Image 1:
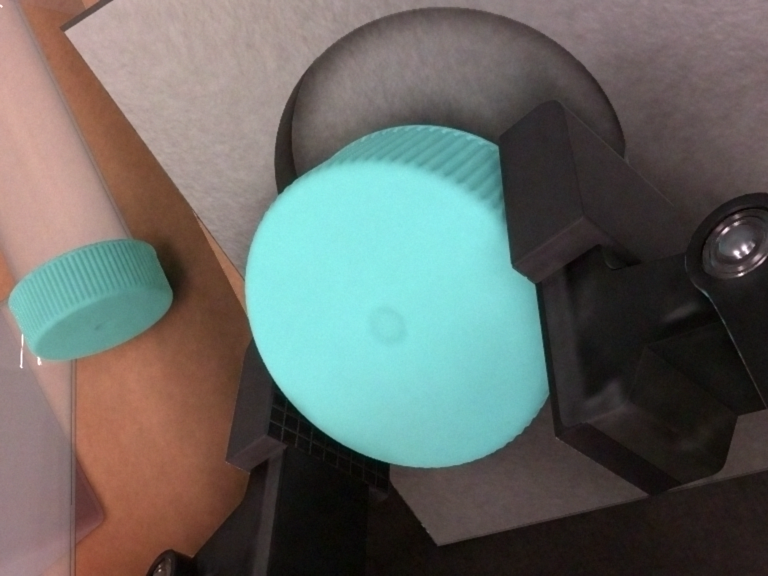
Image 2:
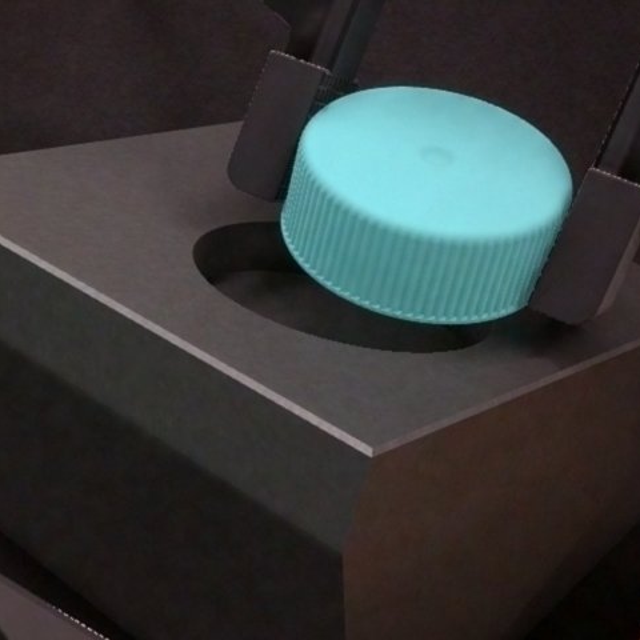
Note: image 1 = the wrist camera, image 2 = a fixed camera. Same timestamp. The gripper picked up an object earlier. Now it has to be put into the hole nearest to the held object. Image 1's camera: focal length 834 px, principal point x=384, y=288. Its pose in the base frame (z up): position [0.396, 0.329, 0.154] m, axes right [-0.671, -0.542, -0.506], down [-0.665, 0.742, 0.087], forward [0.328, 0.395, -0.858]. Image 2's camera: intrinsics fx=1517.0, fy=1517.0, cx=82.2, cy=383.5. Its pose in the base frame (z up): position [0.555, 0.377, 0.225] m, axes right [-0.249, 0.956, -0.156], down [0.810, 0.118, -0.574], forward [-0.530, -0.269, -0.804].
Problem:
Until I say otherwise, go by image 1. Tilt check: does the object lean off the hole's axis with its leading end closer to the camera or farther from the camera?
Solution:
Farther
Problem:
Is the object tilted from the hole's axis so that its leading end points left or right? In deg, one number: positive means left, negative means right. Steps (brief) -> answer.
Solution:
Leading end at x=430, y=280
10 mm back along its center line: x=396, y=315
If it were straight, that would be at x=418, y=333
The difference has a component of 25.0 px left
At about 9.76 px/mm, that's 25.0 / 9.76 = 2.6 mm
Its back end leans asin(2.6 / 10) = 15° that way, so its leading end points right
So: -15
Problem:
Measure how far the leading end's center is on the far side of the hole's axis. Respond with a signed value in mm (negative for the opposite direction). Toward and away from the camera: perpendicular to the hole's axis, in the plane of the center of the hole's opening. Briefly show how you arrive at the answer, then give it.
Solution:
Image 1: leading end at x=430, y=280, hole at x=445, y=186
Image 2: leading end at x=415, y=238, hole at x=343, y=281
Let g be the gap along the axis, d the offset away from image 1's camera, and s the offset to the right in image 1
s ≈ 0.9 mm
In image 1 it looks 10.5 mm out along the axis: 0.46 g + 0.89 d - 0.01 s = 10.5
In image 2 it looks 7.8 mm out along the axis: 0.94 g + 0.12 d + 0.33 s = 7.8
Solving: g = 6.9 mm, d = 8.2 mm
So: 8.2
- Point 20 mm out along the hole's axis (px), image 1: x=421, y=283
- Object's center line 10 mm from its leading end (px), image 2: x=432, y=174
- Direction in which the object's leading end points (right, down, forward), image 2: [-0.07, 0.74, 0.67]
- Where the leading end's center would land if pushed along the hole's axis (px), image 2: x=400, y=287
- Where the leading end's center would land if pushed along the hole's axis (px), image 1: x=438, y=247
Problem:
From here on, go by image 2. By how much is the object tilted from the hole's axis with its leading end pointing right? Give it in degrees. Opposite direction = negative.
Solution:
1
